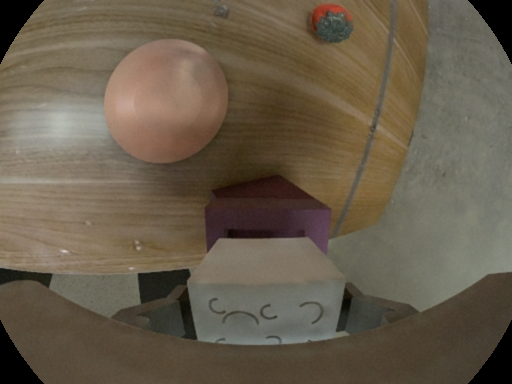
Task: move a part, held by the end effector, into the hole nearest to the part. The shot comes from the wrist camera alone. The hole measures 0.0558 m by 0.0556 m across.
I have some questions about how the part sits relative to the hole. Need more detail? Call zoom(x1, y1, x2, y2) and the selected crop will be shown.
zoom(140, 174, 350, 384)
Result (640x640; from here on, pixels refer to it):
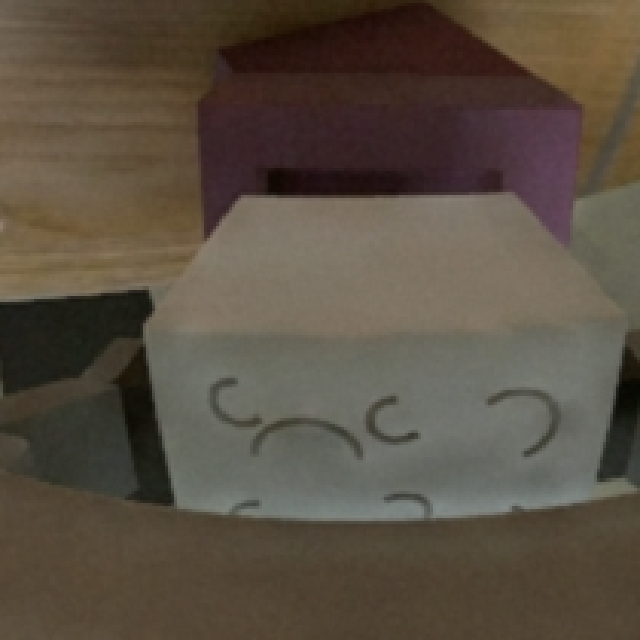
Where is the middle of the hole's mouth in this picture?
[377, 279]
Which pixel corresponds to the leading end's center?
[377, 320]
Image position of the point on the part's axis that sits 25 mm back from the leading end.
[380, 389]
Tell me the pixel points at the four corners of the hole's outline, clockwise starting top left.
[256, 167], [503, 168], [481, 367], [266, 366]
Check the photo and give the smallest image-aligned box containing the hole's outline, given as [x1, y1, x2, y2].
[256, 167, 503, 367]
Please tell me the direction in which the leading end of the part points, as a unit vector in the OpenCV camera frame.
[0.02, -0.04, 1.00]
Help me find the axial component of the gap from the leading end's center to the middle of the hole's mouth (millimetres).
24
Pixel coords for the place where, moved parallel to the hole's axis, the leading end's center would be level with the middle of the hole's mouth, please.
[375, 264]
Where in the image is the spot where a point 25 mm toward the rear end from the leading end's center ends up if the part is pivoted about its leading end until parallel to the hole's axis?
[381, 401]
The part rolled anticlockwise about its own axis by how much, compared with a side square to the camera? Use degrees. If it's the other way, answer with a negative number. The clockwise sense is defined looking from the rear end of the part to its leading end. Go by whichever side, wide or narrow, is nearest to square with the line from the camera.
-2
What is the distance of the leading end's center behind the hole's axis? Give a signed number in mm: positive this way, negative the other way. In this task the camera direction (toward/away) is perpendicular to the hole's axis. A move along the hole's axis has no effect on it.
-4
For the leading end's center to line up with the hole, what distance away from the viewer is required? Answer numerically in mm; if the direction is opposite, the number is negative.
4
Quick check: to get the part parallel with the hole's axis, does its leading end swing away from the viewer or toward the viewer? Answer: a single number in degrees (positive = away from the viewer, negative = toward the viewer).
-6
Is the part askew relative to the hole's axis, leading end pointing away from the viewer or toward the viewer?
away
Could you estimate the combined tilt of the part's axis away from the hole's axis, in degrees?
6
